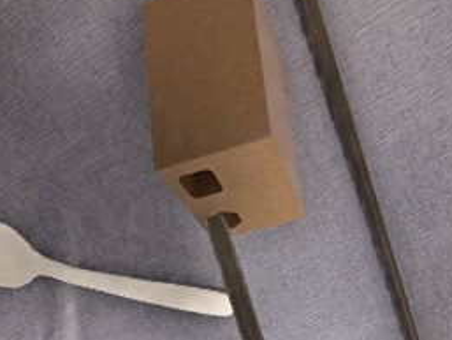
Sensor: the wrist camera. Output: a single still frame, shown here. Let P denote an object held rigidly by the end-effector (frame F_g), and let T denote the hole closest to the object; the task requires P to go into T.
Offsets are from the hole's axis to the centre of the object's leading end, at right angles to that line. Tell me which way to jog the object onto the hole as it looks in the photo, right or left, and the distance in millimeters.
Left, 3 millimeters
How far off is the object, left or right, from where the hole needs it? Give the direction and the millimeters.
3 mm right
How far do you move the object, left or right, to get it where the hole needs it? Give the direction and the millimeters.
3 mm left
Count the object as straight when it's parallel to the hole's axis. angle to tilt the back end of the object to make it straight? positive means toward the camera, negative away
-2°
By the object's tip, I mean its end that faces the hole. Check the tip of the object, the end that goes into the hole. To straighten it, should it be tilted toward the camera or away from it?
Toward the camera
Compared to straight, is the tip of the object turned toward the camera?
No
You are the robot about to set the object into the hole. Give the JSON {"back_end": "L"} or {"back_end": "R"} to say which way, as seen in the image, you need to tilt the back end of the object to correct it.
{"back_end": "L"}
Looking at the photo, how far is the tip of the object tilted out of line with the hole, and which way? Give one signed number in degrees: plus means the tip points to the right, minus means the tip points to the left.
-10°
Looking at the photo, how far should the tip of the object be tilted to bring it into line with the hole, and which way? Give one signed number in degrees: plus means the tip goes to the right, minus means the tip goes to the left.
10°
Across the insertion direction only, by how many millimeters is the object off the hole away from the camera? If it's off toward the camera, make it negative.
+3 mm
